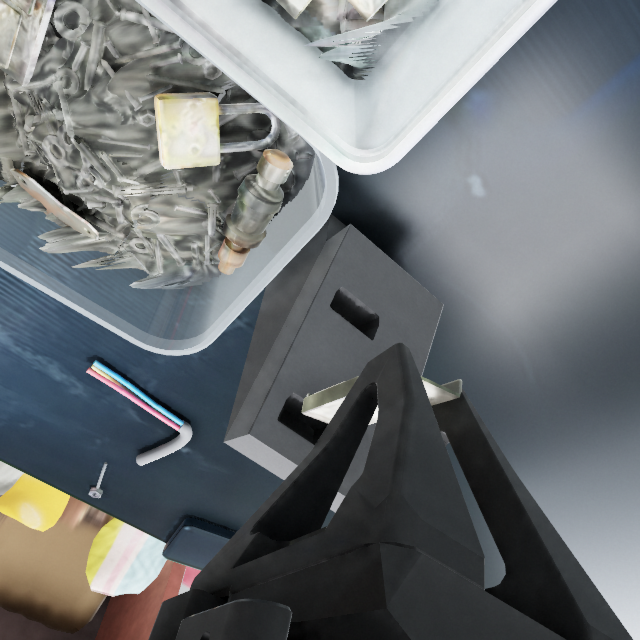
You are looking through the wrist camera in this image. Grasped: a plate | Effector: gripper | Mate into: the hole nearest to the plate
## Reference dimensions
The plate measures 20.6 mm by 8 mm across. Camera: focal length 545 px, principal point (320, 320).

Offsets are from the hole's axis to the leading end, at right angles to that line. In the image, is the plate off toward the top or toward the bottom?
Top
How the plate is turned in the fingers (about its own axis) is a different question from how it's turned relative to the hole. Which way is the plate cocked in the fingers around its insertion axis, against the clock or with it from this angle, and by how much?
Against the clock, 12°
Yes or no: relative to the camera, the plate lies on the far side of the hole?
No
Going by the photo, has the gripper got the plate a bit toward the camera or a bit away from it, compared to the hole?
A bit toward the camera, 6.2 mm.
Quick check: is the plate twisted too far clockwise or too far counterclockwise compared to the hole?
counterclockwise
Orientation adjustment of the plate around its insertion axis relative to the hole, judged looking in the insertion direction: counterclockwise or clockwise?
clockwise
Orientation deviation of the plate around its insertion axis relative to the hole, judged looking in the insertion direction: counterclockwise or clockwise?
counterclockwise
